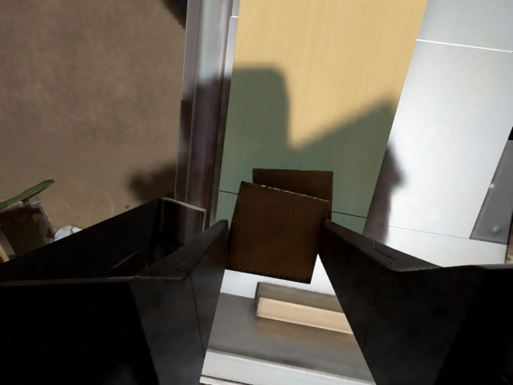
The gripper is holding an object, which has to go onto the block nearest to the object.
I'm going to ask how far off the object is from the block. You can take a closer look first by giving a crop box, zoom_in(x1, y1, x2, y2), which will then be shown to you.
zoom_in(170, 140, 370, 340)
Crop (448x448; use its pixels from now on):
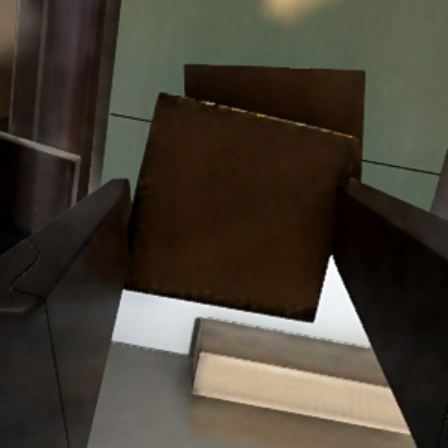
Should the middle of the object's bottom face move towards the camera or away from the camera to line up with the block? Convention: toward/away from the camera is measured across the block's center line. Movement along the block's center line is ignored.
towards
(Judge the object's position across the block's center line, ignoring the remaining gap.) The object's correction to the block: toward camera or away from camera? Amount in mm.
Toward camera, 7.5 mm.
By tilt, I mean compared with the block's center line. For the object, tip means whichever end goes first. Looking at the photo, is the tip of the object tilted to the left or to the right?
To the left.
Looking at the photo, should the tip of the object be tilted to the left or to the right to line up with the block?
To the right.
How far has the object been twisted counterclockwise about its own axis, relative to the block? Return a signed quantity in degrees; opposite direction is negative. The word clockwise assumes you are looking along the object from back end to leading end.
-15
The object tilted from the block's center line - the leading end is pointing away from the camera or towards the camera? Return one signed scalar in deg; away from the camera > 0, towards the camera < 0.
-2
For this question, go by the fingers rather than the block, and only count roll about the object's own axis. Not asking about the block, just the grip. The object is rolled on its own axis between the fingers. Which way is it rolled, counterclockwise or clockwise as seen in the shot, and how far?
Clockwise, 15°
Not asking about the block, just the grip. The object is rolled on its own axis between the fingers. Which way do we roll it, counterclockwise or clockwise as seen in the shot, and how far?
Counterclockwise, 15°
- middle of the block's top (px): x=273, y=150
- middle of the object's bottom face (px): x=226, y=195
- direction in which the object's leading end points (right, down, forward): [0.00, -0.22, 0.98]
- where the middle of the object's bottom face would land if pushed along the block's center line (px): x=225, y=185
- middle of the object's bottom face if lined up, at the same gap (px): x=277, y=158
